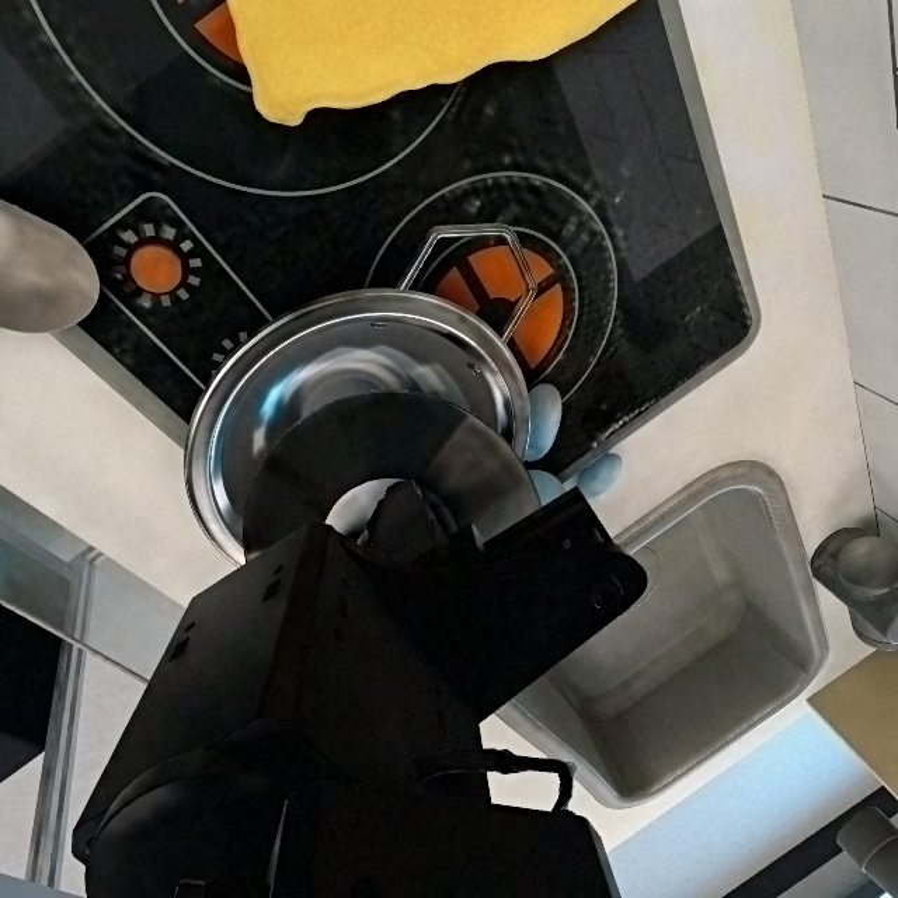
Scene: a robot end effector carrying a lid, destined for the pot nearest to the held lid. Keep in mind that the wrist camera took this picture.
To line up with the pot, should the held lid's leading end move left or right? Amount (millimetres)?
4.7 mm right
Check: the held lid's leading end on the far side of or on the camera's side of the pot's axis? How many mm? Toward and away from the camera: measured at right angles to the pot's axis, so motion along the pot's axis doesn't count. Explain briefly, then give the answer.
Leading end at (392, 542), pot at (373, 461)
Gap along the axis ≈ 24.4 mm
Pushed straight in, it lands at (370, 492)
Its miss has a component of 27.4 px away from the camera
Scale that way ≈ 2.71 px/mm
Offset = 27.4 / 2.71 = 10.1 mm
Answer: 10.1 mm to the far side
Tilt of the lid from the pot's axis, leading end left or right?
Right
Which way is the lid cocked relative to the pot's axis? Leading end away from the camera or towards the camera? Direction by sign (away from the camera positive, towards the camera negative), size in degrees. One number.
31
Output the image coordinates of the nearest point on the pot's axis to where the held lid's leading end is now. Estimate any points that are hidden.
(396, 509)
